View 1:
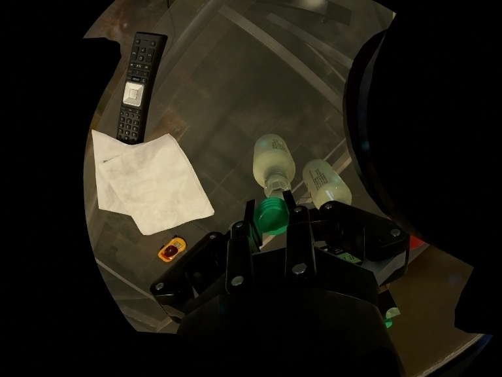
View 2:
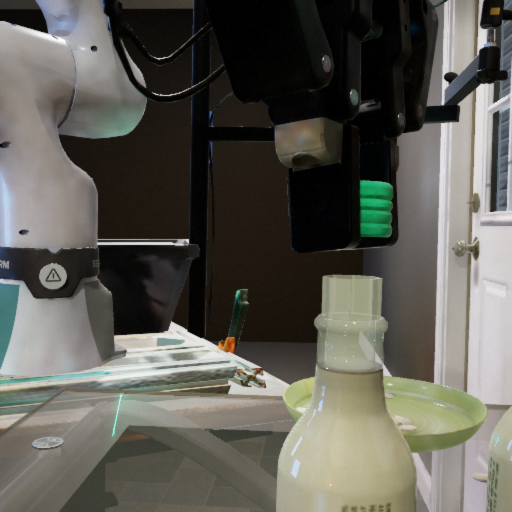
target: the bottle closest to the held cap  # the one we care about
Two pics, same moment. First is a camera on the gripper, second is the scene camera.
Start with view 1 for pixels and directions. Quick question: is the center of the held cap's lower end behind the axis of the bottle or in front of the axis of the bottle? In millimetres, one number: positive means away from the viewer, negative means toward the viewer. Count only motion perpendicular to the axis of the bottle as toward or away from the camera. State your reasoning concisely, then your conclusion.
View 1: leading end at (272, 210), bottle at (279, 197)
View 2: leading end at (352, 235), bottle at (352, 277)
Let g be the gap along the axis, d the offset away from view 1's camera, and s the offset to the right in view 1
s ≈ -6.5 mm
In view 1 it looks 9.8 mm out along the axis: 0.46 g + 0.89 d + 0.03 s = 9.8
In view 2 it looks 13.8 mm out along the axis: 1.0 g - 0.04 d + 0.07 s = 13.8
Solving: g = 14.4 mm, d = 3.8 mm
Final answer: 3.8
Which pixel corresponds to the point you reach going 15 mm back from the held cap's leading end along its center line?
(274, 220)
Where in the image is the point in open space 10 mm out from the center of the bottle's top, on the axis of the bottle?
(279, 202)
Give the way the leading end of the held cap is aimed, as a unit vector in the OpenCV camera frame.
[0.03, -0.43, 0.90]
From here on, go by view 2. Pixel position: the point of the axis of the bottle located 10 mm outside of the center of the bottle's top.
(353, 248)
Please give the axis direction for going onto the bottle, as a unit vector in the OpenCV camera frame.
[-0.02, 1.00, 0.05]
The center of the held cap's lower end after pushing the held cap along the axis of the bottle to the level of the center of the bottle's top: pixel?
(350, 278)
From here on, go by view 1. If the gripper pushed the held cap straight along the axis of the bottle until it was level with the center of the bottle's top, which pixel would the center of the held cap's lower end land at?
(272, 202)
